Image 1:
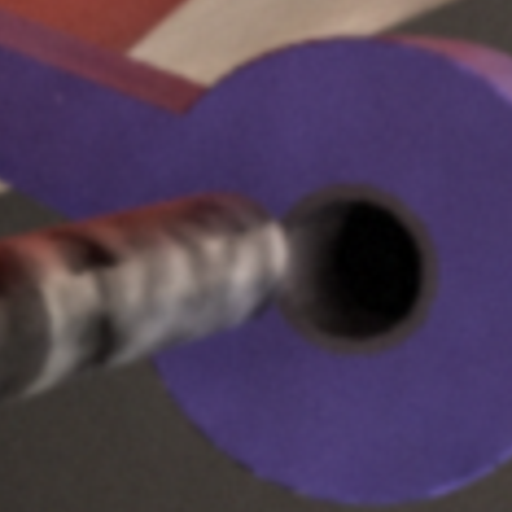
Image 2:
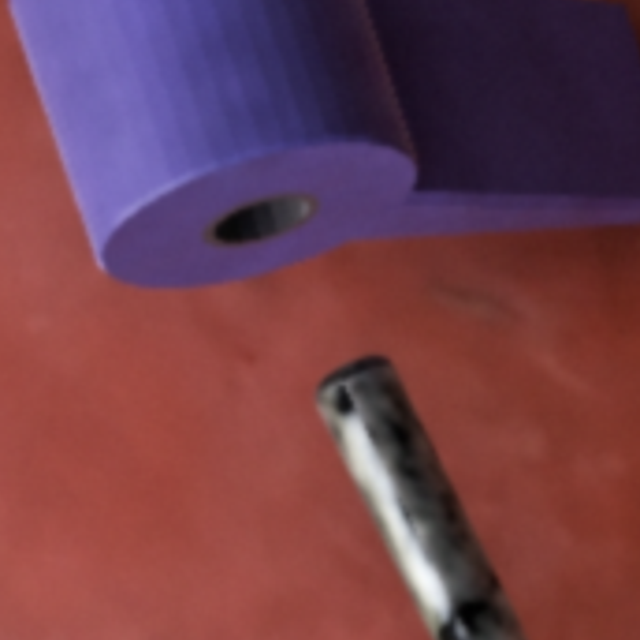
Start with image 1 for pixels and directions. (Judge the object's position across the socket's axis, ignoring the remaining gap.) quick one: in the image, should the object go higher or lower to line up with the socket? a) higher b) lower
b
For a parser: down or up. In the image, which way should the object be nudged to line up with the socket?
down
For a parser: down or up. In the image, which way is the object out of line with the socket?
up
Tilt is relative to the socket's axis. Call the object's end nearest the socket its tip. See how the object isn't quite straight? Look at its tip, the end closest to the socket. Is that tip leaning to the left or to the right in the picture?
Right
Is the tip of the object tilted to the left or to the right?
The tip is tilted to the right.
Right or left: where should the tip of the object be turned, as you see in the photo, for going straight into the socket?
left
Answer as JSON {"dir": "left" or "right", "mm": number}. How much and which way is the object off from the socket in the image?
{"dir": "left", "mm": 4.5}
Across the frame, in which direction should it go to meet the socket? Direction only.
right
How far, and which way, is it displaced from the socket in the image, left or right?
4.5 mm left
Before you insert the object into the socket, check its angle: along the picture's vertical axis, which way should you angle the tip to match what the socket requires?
Down
